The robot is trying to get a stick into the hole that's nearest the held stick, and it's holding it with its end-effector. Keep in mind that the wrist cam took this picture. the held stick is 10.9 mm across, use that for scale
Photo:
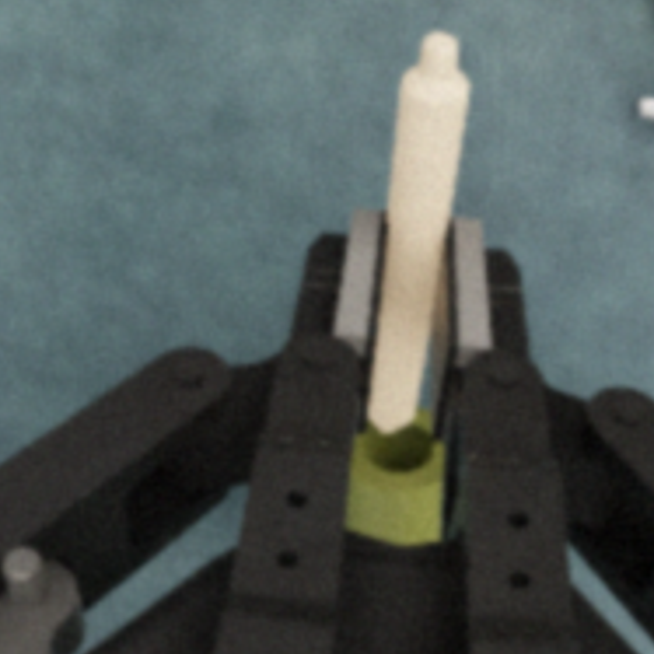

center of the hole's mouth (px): [399, 446]
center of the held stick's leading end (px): [387, 427]
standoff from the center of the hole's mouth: 2.1 mm
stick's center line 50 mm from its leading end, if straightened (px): [391, 246]
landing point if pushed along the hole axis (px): [386, 433]
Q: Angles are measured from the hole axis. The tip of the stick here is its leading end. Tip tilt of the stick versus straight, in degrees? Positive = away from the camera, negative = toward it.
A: +7°
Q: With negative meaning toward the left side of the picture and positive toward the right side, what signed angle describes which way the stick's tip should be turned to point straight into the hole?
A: +4°
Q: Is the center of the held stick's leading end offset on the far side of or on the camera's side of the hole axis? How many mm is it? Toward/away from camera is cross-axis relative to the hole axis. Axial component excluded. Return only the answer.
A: far side, 3.7 mm
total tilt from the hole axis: 8°
